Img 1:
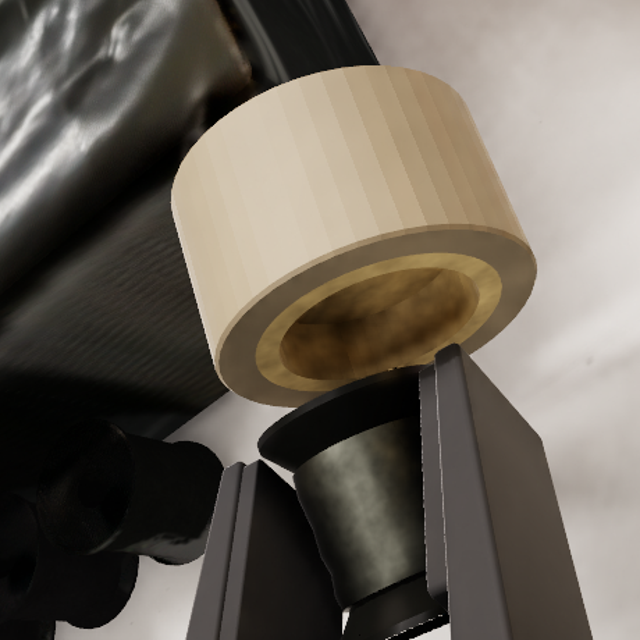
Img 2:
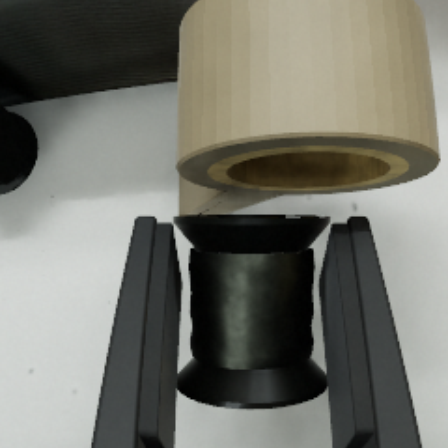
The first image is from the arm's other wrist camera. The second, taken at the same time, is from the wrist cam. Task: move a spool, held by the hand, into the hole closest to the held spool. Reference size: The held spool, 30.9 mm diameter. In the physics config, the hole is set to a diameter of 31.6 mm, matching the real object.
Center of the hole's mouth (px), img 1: (380,327)
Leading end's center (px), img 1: (352,410)
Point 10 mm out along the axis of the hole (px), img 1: (401,385)
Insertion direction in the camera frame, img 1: [-0.30, -0.84, 0.45]
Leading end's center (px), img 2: (251,215)
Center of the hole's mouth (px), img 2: (308,172)
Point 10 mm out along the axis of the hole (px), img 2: (310,223)
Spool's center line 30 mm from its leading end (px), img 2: (251,363)
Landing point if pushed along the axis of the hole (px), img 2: (251,177)
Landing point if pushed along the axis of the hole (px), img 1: (337,367)
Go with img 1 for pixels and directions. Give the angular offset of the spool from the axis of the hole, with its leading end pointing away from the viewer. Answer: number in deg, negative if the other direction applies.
-8.6
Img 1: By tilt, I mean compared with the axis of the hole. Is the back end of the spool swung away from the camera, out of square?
Yes
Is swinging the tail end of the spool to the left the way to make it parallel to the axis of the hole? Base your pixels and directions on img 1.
Yes
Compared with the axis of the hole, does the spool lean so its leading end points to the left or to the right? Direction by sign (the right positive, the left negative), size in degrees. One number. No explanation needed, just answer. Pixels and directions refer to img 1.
-3.3
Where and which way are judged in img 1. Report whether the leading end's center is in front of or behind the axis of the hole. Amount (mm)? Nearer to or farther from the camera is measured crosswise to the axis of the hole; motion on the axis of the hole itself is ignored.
Behind, 8.3 mm
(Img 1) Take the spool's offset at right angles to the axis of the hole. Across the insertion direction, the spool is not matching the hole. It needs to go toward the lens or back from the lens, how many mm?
Toward the lens, 8.3 mm.
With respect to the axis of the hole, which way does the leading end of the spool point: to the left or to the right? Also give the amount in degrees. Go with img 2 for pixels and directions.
Right, 1.3 degrees
